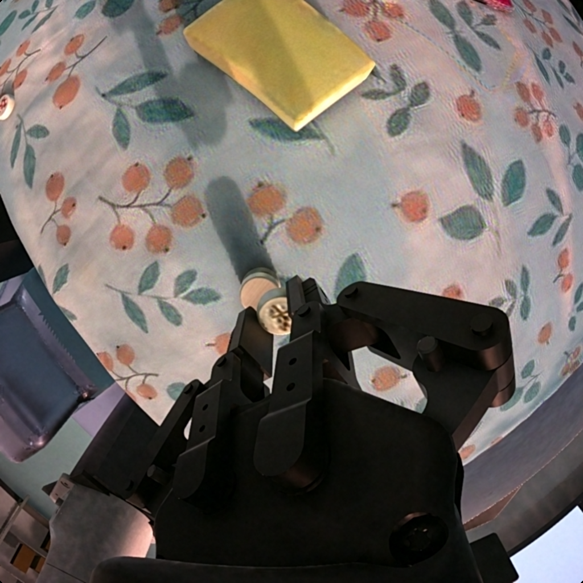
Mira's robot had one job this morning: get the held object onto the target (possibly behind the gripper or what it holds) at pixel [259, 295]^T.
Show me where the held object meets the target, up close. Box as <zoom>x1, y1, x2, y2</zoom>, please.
<zoom>220, 250, 370, 400</zoom>
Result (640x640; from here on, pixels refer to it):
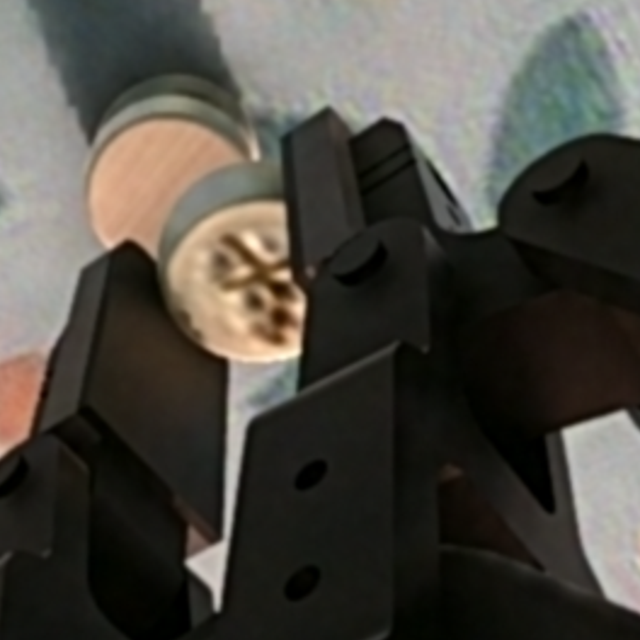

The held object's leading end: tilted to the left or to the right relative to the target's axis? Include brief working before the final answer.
Leading end at [257, 241]
10 mm back along its center line: [261, 283]
If it were straight, that would be at [257, 269]
The difference has a component of 5.4 px to the right
At about 8.44 px/mm, that's 5.4 / 8.44 = 0.6 mm
Its rear end leans asin(0.6 / 10) = 3° that way, so its leading end points to the left
=> Left

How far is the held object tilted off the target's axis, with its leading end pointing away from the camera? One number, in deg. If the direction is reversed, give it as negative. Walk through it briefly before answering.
Leading end at [257, 241]
10 mm back along its center line: [261, 283]
If it were straight, that would be at [257, 269]
The difference has a component of 13.9 px further from the camera
At about 7.87 px/mm, that's 13.9 / 7.87 = 1.8 mm
Its rear end leans asin(1.8 / 10) = 10° that way, so its leading end points nearer to the camera
=> -10

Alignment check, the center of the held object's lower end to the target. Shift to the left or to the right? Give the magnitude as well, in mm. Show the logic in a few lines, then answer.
Leading end at [257, 241], target at [168, 195]
Gap along the axis ≈ 16.1 mm
Pushed straight on, it lands at [256, 201]
Its miss has a component of 88.9 px to the right
Scale that way ≈ 7.22 px/mm
Offset = 88.9 / 7.22 = 12.3 mm
=> 12.3 mm left

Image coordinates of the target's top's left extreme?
[82, 185]

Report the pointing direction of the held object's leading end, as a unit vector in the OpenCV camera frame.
[-0.08, -0.46, 0.89]
